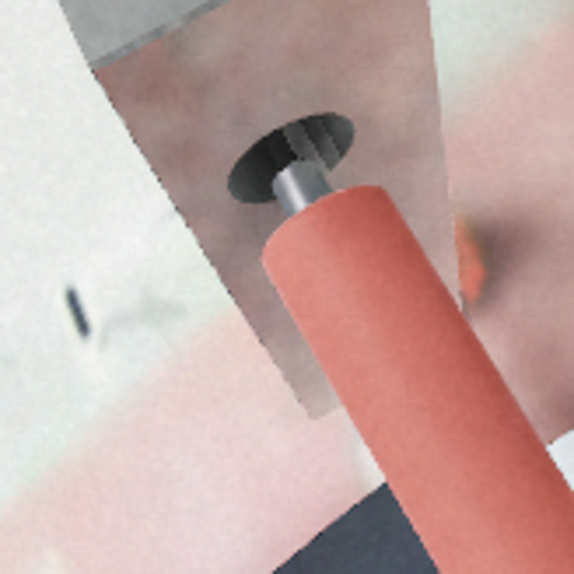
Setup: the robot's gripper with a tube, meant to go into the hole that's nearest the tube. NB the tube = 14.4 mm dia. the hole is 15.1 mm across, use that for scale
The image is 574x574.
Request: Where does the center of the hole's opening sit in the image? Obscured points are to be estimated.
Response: [292, 159]

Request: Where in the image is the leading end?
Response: [291, 171]

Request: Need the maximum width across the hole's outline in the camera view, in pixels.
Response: 142

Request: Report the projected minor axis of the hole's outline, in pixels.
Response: 66

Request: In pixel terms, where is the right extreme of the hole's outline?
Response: [354, 124]

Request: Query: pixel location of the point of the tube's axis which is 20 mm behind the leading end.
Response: [388, 335]

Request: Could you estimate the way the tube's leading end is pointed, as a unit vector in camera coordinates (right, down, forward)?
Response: [-0.49, -0.79, 0.37]

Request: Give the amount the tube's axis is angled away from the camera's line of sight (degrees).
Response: 67.7

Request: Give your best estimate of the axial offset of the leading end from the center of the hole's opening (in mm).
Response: 3.4

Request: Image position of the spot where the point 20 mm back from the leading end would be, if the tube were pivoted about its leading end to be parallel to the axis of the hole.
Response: [383, 333]

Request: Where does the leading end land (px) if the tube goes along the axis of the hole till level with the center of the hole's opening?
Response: [276, 145]

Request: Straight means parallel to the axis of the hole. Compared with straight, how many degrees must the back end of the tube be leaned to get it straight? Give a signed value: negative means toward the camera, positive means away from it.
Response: -5.0°

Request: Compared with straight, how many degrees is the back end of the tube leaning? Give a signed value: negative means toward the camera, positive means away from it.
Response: +5.0°

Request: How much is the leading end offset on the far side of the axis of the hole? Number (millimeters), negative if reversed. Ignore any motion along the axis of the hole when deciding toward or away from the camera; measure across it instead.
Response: -4.4

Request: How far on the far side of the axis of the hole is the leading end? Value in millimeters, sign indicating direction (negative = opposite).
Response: -4.4

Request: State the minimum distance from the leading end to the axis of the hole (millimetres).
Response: 4.4
